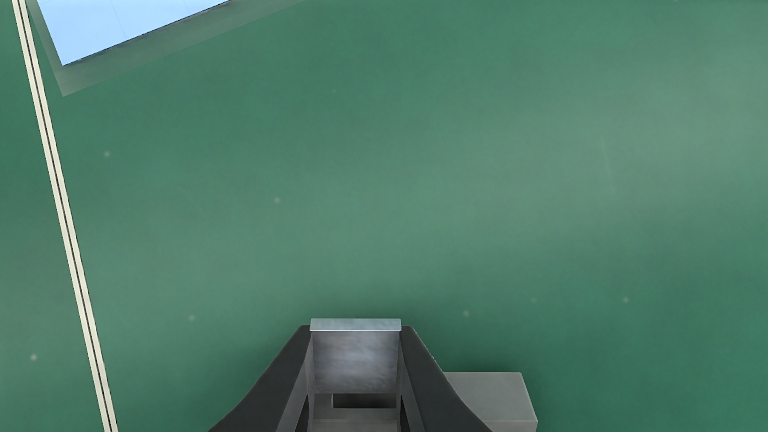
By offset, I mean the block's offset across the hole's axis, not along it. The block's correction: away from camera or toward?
Toward the camera.
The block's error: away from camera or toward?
Away from the camera.
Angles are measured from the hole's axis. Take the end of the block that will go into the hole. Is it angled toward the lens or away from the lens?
Away from the lens
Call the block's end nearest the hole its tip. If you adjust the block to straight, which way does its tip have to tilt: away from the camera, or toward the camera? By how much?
Toward the camera, 2.0 degrees
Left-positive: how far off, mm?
5 mm
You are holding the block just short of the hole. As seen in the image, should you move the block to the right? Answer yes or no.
Yes
